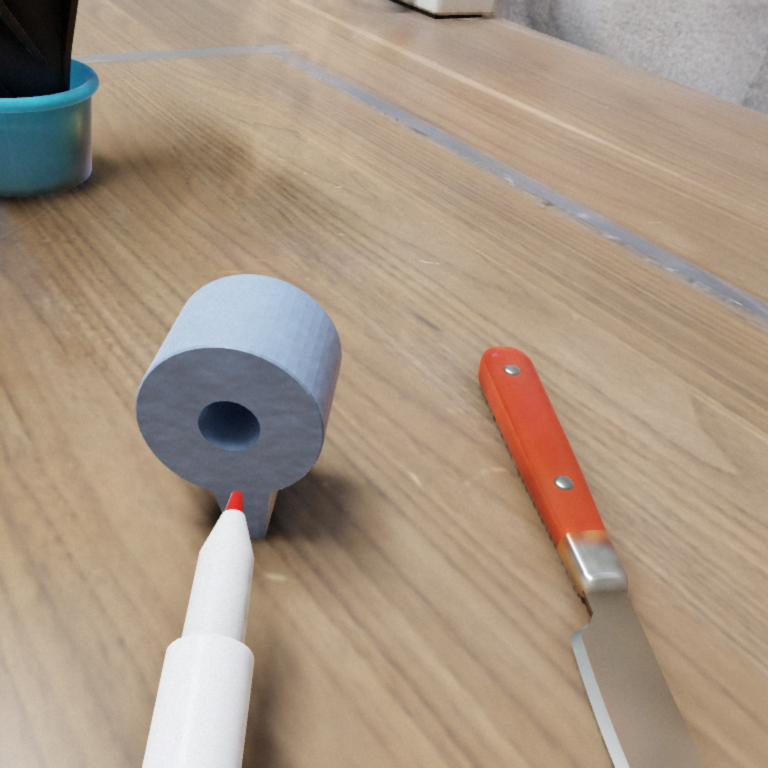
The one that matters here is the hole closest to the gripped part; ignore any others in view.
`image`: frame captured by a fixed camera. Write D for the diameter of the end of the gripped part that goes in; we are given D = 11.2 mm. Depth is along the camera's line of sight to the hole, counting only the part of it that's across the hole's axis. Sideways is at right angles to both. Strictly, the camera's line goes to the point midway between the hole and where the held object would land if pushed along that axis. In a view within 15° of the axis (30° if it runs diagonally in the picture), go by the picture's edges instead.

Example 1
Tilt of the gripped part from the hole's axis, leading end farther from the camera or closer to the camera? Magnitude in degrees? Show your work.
If it were straight, the gripped part would be seen about 45° from end-on
It's seen about 51° from end-on
Its back end leans 51 - 45 = 6° farther from the camera, so its leading end points closer to the camera
Answer: 6° closer

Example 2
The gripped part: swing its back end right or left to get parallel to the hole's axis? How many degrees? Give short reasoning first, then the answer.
Leading end at (237, 490)
50 mm back along its center line: (200, 718)
If it were straight, that would be at (168, 696)
The difference has a component of 38.2 px right
At about 5.97 px/mm, that's 38.2 / 5.97 = 6.4 mm
Its back end leans asin(6.4 / 50) = 7° that way, so its leading end points left
Answer: 7° left

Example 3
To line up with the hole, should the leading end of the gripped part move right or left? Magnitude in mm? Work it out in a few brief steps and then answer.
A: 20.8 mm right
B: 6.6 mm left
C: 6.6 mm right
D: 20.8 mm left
Leading end at (237, 490), hole at (229, 426)
Gap along the axis ≈ 17.3 mm
Pushed straight in, it lands at (254, 440)
Its miss has a component of 28.6 px right
Scale that way ≈ 4.35 px/mm
Offset = 28.6 / 4.35 = 6.6 mm
Answer: B

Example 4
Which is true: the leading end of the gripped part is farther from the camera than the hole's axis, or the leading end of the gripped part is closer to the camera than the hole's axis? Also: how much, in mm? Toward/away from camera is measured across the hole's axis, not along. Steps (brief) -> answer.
Leading end at (237, 490), hole at (229, 426)
Gap along the axis ≈ 17.3 mm
Pushed straight in, it lands at (254, 440)
Its miss has a component of 4.7 px farther from the camera
Scale that way ≈ 3.26 px/mm
Offset = 4.7 / 3.26 = 1.4 mm
Answer: 1.4 mm farther
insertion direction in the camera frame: [0.08, -0.57, 0.81]
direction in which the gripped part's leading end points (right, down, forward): [0.00, -0.69, 0.73]
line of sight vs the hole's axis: 41°
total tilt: 9°
